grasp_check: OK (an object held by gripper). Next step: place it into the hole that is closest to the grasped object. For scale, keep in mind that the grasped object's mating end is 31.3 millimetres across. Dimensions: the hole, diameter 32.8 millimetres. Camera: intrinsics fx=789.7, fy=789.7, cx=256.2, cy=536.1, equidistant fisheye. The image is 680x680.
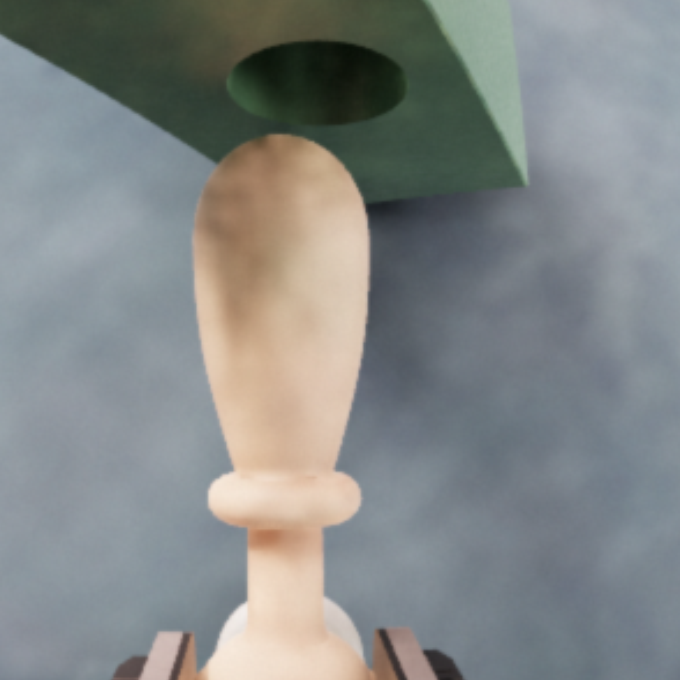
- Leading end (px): [278, 137]
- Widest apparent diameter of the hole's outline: 181 px
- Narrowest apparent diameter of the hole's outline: 85 px
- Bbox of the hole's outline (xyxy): [227, 40, 408, 125]
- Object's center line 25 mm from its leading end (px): [281, 269]
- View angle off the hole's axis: 60 degrees
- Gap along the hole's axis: 9.4 mm
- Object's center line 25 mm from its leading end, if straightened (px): [277, 264]
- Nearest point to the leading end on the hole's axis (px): [318, 131]
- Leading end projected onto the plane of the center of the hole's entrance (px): [279, 94]
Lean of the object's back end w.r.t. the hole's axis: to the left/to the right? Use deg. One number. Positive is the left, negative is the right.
-1
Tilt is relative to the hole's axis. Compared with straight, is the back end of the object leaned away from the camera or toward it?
Away from the camera
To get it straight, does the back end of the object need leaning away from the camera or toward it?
Toward the camera
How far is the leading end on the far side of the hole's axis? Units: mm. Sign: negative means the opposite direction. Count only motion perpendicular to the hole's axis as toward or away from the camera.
2.9
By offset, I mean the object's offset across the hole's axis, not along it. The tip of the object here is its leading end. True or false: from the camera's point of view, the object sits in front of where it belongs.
False
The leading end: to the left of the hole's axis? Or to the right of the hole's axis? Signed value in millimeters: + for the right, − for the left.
-7.1
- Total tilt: 8 degrees
